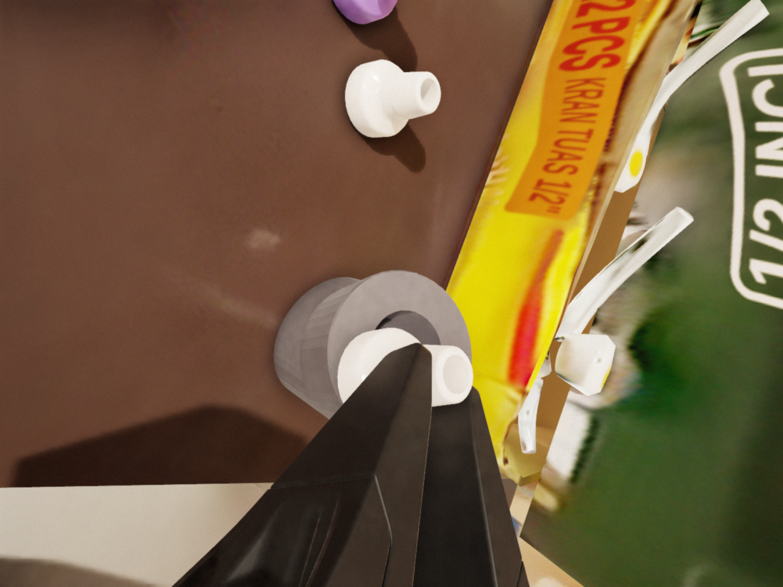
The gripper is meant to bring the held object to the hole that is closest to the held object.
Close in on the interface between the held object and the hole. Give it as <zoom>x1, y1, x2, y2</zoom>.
<zoom>200, 200, 490, 490</zoom>
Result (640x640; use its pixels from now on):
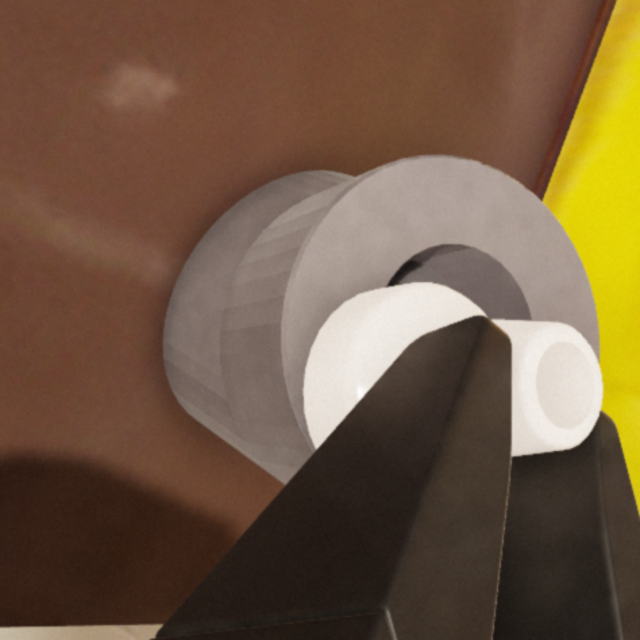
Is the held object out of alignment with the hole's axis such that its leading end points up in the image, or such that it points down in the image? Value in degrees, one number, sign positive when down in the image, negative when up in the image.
1
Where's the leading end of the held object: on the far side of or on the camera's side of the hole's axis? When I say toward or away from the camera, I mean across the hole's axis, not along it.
Camera's side
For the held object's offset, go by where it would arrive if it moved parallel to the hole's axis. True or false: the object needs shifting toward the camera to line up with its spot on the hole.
False
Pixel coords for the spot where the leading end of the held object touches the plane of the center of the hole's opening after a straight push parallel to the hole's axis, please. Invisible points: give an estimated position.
[350, 391]
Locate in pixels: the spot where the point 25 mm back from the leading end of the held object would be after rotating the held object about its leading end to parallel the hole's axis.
[509, 393]
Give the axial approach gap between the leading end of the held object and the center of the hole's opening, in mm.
10 mm
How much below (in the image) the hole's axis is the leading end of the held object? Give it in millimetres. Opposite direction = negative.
7
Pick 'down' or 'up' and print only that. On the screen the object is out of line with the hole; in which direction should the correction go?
up
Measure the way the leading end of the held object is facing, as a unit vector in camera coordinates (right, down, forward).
[-0.64, 0.17, 0.75]
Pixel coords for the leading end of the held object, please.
[387, 392]
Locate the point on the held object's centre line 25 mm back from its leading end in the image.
[540, 386]
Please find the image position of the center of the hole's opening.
[458, 336]
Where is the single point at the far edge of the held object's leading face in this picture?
[463, 387]
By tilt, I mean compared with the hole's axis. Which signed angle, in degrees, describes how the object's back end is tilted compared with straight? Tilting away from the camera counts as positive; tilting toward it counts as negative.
+10°
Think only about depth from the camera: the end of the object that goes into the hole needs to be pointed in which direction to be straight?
Away from the camera
